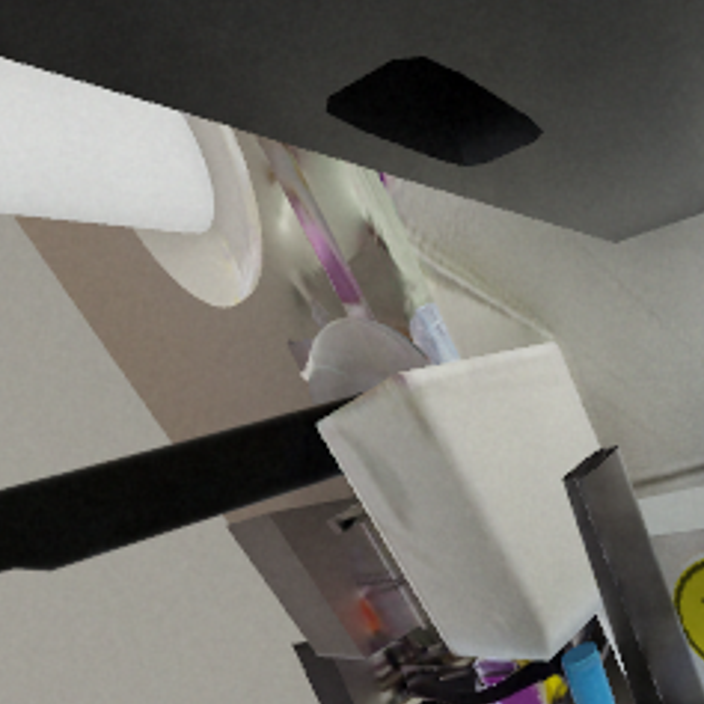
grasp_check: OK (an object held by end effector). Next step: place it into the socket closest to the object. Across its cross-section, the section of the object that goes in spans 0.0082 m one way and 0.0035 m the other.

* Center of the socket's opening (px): (449, 123)
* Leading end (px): (592, 461)
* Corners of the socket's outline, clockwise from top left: (306, 109), (417, 44), (553, 133), (468, 171)
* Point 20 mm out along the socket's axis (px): (554, 419)
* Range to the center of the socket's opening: 4.2 cm
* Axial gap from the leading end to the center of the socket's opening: 24.5 mm
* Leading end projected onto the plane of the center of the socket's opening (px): (480, 133)
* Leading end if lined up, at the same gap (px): (573, 471)
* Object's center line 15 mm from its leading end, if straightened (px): (640, 603)
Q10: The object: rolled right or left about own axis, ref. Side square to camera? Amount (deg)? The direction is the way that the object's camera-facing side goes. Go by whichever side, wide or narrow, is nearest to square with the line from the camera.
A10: 31° left
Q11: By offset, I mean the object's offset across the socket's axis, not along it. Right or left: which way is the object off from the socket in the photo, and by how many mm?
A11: Right, 1.7 mm
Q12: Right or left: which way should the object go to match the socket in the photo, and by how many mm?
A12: Left, 1.7 mm
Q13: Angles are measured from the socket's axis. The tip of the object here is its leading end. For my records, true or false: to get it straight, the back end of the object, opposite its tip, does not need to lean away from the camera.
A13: True
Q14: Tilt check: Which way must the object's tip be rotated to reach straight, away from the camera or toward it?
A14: The tip must be rotated 4° away from the camera.
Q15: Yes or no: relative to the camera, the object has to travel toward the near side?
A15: Yes
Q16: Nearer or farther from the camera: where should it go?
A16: nearer
